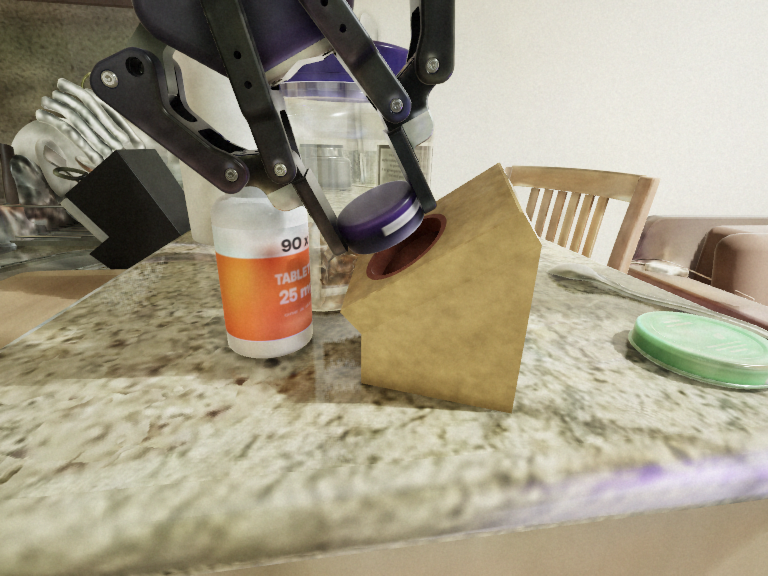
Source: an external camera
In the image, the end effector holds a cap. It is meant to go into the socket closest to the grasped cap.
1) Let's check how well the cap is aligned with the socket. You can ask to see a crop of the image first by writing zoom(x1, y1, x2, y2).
zoom(300, 170, 440, 310)
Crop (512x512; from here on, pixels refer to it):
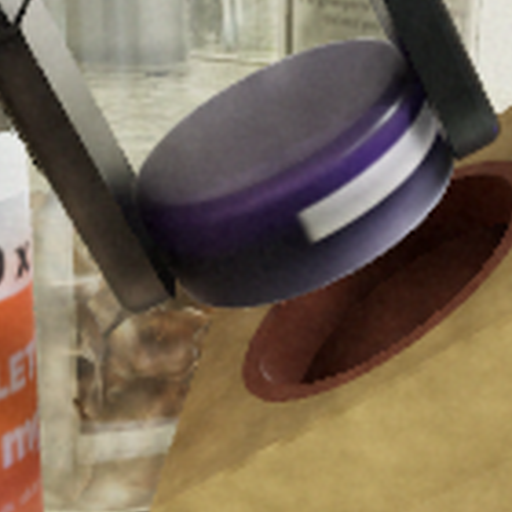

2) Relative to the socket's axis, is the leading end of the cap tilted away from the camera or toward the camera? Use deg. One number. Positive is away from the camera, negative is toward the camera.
+7.4

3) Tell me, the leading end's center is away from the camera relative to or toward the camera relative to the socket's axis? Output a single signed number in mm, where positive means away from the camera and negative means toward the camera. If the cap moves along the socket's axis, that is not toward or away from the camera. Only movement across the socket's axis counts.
-0.8

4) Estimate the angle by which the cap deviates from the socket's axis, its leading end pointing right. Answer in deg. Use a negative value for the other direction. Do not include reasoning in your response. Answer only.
-9.3

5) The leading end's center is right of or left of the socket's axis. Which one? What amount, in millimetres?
left, 2.1 mm

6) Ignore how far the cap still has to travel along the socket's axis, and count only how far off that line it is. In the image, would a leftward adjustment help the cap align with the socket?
No

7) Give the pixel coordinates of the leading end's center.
(315, 215)

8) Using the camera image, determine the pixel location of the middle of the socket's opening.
(382, 276)

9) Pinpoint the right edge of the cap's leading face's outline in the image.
(447, 139)

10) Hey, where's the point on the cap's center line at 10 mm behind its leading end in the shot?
(281, 151)

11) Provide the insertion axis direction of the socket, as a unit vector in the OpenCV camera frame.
[0.59, 0.69, 0.41]

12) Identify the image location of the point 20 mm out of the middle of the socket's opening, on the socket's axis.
(295, 162)

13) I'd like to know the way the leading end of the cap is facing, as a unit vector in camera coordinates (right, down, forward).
[0.43, 0.73, 0.53]

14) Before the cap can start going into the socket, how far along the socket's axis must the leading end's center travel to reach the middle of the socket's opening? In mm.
12.9 mm

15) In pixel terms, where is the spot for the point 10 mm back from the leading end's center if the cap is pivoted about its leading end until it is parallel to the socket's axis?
(269, 156)

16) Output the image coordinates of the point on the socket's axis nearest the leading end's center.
(326, 203)

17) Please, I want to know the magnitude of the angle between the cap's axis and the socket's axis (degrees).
11.8°
